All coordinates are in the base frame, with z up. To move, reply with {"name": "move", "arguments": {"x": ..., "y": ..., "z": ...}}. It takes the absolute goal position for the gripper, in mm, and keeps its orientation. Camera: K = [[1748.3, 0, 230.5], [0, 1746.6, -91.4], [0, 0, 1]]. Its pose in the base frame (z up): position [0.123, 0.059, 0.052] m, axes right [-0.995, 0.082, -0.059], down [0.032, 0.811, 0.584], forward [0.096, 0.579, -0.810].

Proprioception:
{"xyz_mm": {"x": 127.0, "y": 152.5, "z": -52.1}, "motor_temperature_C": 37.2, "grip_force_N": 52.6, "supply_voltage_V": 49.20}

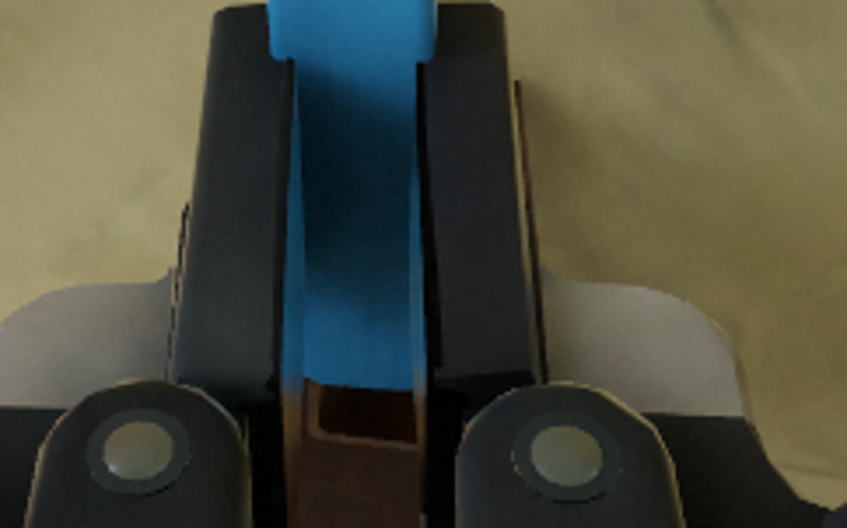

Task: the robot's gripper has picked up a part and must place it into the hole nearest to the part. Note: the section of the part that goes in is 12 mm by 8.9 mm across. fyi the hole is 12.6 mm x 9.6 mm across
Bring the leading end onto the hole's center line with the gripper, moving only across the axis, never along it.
{"name": "move", "arguments": {"x": 124.1, "y": 153.1, "z": -54.0}}
